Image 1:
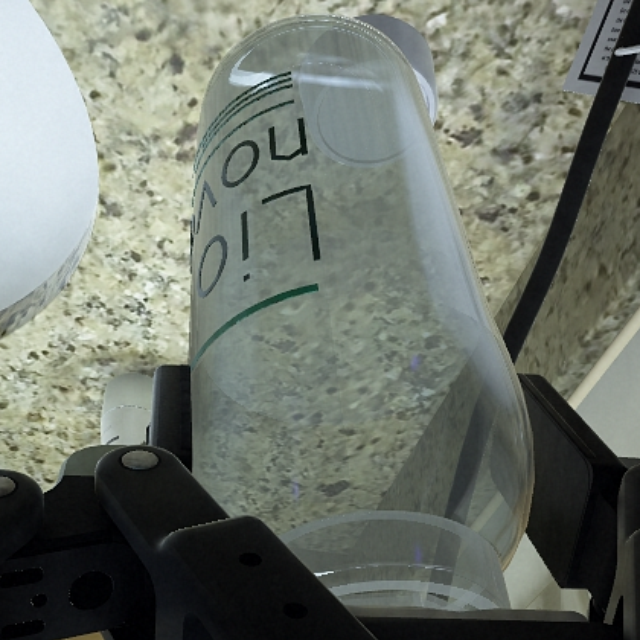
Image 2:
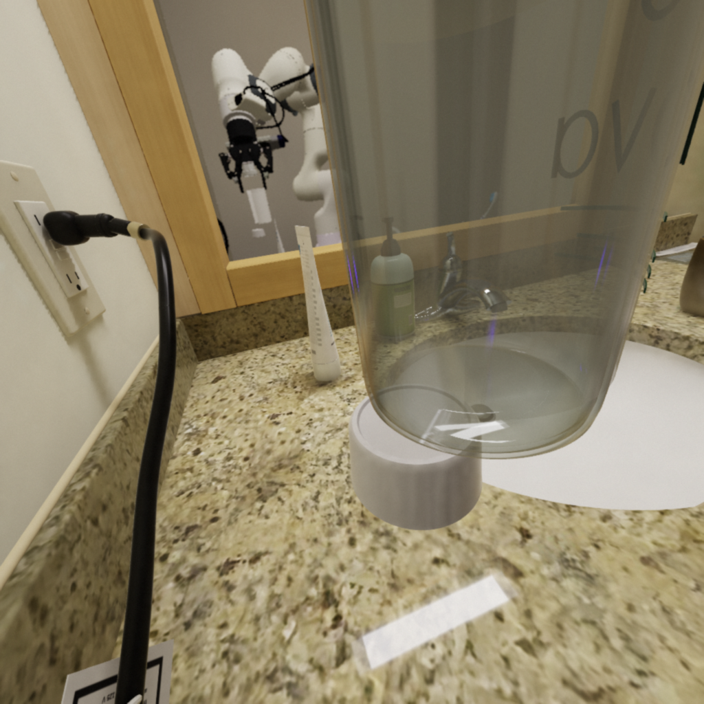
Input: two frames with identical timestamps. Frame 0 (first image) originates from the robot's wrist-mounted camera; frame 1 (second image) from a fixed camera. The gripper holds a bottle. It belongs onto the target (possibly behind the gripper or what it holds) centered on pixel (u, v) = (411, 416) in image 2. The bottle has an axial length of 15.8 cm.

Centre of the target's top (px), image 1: [373, 116]
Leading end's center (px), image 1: [308, 112]
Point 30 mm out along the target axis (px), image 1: [386, 184]
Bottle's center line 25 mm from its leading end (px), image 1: [316, 171]
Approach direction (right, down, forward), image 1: [0.02, -0.73, 0.68]
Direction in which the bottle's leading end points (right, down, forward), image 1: [0.00, -0.74, 0.67]
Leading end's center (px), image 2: [469, 386]
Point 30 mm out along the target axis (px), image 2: [407, 308]
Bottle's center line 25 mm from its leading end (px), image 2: [472, 297]
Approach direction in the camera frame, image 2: [0.12, 0.88, 0.45]
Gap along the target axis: 3.7 mm
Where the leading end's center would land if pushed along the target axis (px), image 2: [468, 397]
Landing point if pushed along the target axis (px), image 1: [307, 104]
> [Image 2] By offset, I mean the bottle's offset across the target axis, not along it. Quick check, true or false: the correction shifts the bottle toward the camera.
True
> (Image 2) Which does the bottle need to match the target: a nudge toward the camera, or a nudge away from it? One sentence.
It needs a nudge toward the camera.
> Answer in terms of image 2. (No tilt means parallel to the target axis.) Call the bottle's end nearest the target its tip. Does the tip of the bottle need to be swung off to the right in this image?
No.
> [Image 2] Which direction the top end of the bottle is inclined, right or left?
It is inclined to the left.
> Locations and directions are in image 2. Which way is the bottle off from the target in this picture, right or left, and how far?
Right, 14.5 mm
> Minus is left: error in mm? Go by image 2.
14.5 mm
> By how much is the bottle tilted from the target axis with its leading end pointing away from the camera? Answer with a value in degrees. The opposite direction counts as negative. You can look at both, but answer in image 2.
0
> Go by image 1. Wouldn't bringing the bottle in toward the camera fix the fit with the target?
No
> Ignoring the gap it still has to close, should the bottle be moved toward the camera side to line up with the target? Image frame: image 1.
No
